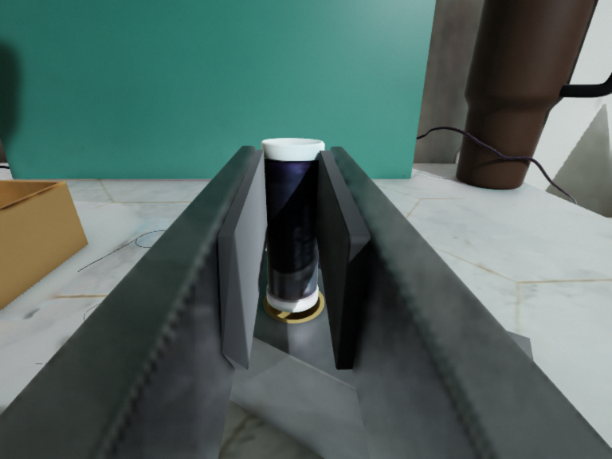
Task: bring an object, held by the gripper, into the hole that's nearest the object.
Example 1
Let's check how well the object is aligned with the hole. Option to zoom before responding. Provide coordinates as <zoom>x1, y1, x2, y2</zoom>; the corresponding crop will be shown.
<zoom>180, 110, 430, 360</zoom>
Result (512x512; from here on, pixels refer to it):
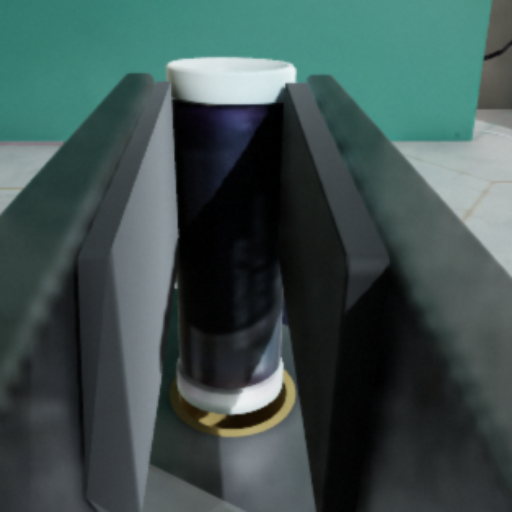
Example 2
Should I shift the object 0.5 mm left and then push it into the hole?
Not yet. That move goes the wrong way. Tilt the object's back end 4° towards the camera, pivoting on its bottom. Shift the object 0.5 mm right. Then slide it straight in.
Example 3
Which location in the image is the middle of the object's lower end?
(230, 382)
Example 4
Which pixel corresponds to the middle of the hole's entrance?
(232, 390)
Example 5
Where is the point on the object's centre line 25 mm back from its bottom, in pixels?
(230, 260)
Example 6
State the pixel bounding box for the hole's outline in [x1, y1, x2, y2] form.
[178, 357, 286, 429]
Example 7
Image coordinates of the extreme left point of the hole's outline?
(178, 390)
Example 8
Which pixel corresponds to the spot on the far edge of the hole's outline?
(232, 356)
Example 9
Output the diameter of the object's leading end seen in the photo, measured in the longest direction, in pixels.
104
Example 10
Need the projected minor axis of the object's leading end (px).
63
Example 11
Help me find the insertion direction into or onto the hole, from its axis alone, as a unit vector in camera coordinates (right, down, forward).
[-0.02, 0.89, 0.46]
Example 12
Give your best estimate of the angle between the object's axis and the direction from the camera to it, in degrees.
54
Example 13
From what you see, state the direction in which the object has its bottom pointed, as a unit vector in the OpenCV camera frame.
[-0.02, 0.92, 0.39]
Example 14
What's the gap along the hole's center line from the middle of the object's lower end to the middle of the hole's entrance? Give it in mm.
2.0 mm
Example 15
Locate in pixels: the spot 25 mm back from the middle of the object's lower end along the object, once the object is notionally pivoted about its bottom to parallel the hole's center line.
(230, 265)
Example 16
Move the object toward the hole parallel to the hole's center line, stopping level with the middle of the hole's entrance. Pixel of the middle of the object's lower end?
(230, 390)
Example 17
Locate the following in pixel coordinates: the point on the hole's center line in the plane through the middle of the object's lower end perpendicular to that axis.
(232, 382)
